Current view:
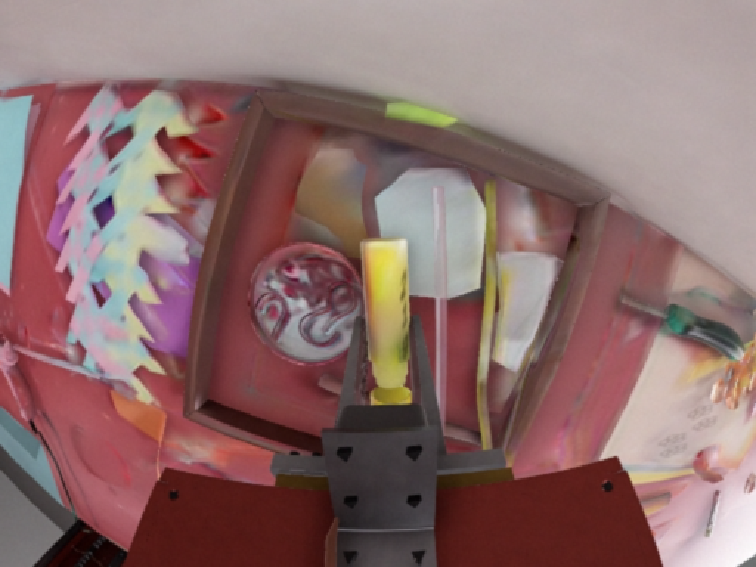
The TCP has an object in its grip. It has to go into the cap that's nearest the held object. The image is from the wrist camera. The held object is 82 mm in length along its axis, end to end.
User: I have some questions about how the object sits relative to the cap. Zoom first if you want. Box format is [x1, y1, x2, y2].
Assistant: [280, 260, 480, 460]
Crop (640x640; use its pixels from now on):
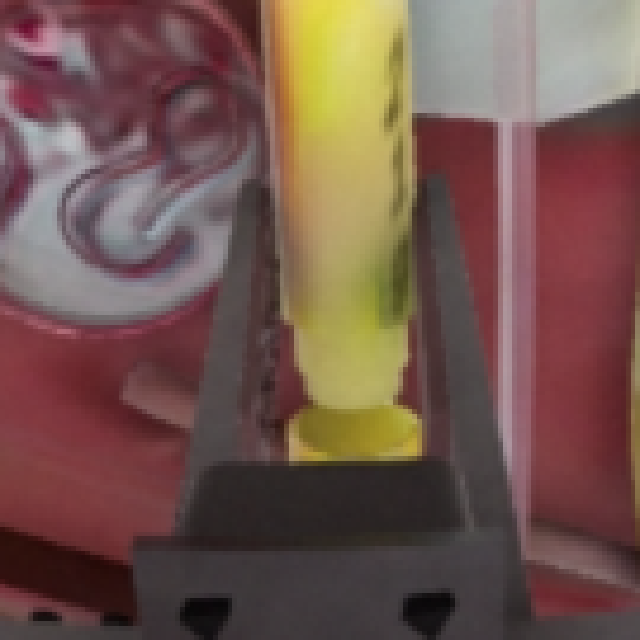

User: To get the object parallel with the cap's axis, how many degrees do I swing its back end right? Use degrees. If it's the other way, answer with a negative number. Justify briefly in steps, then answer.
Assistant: Leading end at (353, 388)
50 mm back along its center line: (340, 124)
If it were straight, that would be at (346, 122)
The difference has a component of 6.4 px left
At about 5.95 px/mm, that's 6.4 / 5.95 = 1.1 mm
Its back end leans asin(1.1 / 50) = 1° that way, so its leading end points right
Answer: 1
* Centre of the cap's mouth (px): (354, 426)
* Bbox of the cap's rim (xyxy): [296, 401, 411, 454]
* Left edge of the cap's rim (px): (295, 427)
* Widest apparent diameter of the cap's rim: 115 px
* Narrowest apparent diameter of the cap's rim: 54 px
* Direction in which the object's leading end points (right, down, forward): [0.06, 0.98, 0.19]
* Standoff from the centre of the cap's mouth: 7.3 mm
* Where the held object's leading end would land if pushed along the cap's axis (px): (354, 422)
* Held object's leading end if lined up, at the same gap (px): (353, 392)
